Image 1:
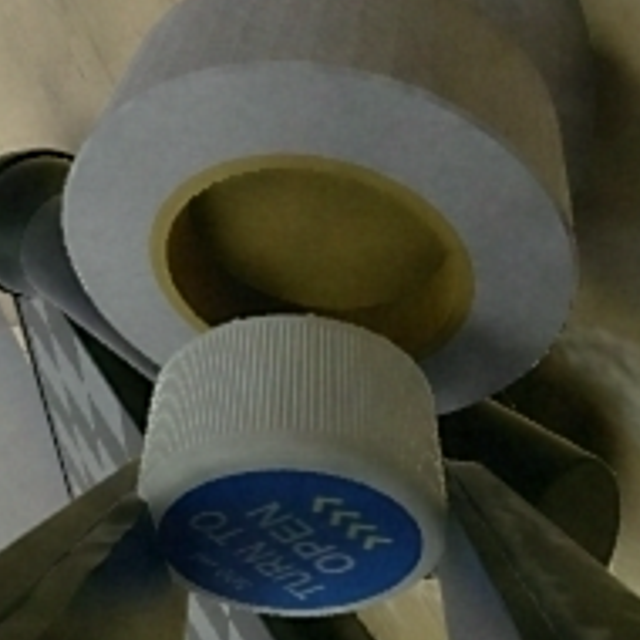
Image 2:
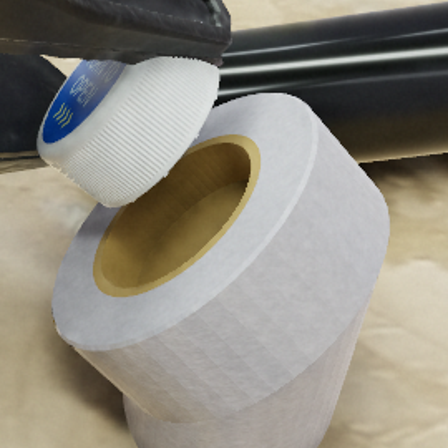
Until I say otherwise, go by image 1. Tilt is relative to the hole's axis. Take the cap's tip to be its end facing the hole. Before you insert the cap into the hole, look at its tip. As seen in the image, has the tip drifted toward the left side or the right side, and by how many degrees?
The left side, 7 degrees
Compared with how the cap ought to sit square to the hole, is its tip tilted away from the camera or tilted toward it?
Away from the camera
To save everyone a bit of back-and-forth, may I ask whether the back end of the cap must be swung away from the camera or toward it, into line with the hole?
Away
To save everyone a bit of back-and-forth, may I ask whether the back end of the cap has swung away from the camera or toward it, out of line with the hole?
Toward
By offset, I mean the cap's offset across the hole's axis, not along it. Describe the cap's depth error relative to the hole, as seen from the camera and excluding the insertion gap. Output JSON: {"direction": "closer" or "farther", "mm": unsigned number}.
{"direction": "farther", "mm": 11.7}
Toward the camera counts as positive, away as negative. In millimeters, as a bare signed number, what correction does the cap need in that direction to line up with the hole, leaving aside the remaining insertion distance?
11.7
